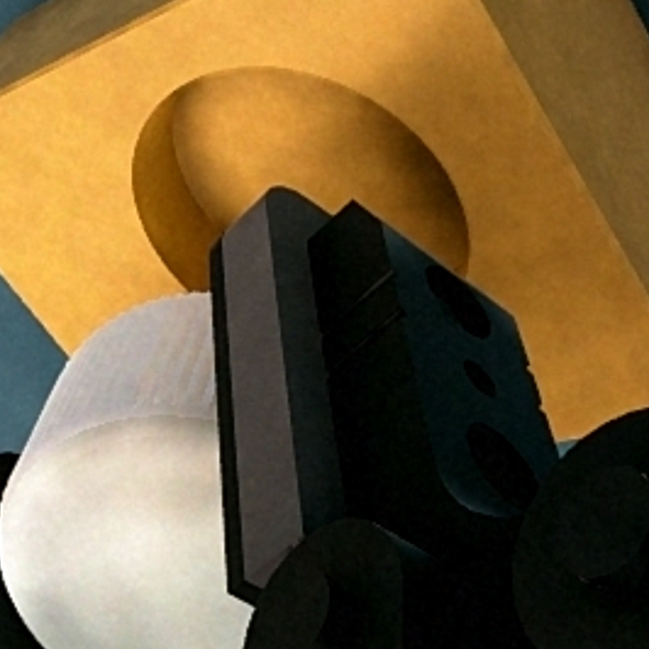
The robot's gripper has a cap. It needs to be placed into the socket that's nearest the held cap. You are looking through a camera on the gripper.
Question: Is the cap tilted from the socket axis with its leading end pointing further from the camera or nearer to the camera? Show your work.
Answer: If it were straight, the cap would be seen about 53° from end-on
It's seen about 37° from end-on
Its tail end leans 53 - 37 = 16° nearer to the camera, so its leading end points further from the camera
So: Further
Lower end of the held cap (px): (229, 452)
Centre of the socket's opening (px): (293, 222)
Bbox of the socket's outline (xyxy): [131, 66, 469, 356]
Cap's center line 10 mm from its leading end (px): (209, 522)
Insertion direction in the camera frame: [0.39, -0.65, 0.65]
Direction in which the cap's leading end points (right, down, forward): [0.19, -0.50, 0.84]
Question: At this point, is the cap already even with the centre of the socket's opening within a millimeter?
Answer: No
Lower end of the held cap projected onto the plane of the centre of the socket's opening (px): (338, 245)
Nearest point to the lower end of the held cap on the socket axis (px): (177, 425)
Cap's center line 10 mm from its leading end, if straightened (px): (184, 536)
